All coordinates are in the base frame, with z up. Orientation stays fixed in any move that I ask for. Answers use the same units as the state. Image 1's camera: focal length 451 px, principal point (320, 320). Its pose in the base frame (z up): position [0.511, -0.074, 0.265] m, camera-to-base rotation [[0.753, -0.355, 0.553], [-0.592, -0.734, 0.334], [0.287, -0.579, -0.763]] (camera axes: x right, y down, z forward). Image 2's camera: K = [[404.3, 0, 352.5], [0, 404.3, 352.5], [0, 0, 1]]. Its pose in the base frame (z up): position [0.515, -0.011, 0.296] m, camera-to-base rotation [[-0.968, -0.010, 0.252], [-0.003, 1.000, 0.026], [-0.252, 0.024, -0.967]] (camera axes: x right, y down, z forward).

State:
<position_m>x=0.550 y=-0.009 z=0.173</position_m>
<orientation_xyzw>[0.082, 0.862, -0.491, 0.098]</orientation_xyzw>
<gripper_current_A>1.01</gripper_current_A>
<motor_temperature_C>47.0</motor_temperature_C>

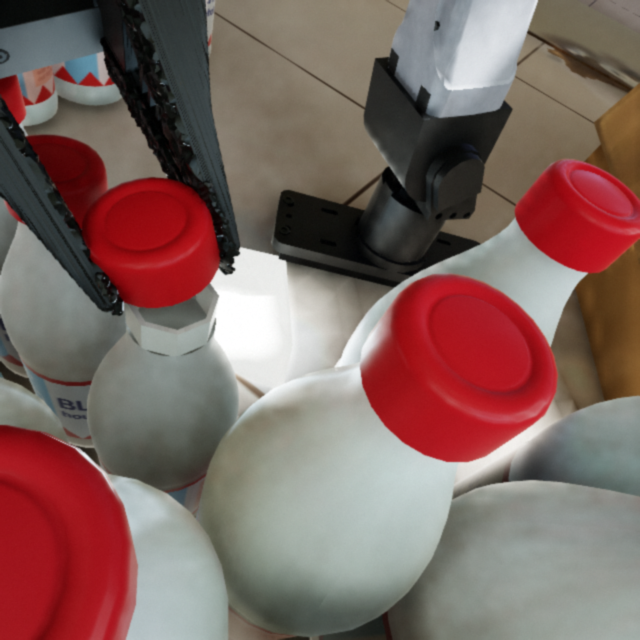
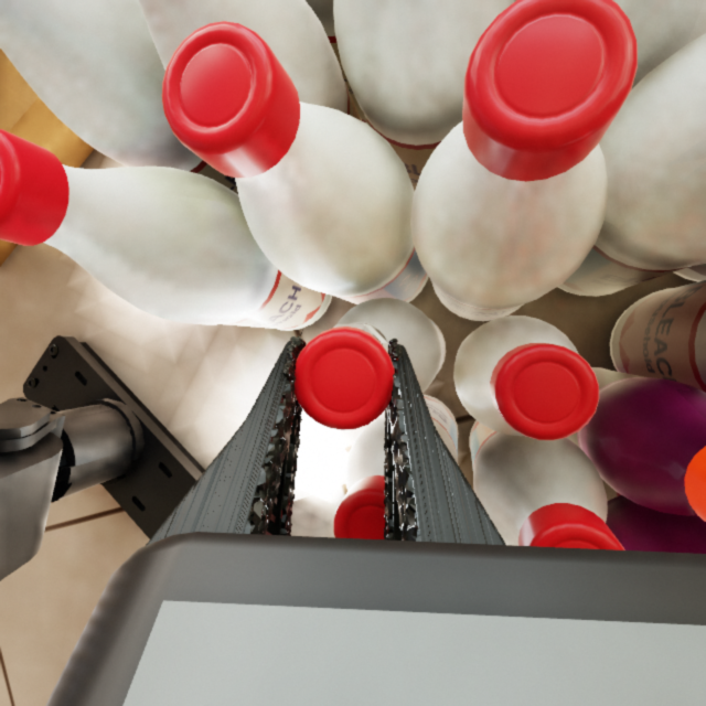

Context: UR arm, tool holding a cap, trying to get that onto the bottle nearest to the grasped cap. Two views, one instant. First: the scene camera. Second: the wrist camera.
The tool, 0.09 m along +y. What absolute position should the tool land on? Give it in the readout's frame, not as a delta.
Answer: x=0.550 y=0.081 z=0.173
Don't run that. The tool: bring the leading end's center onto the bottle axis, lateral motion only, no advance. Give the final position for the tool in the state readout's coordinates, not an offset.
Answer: x=0.551 y=-0.014 z=0.173
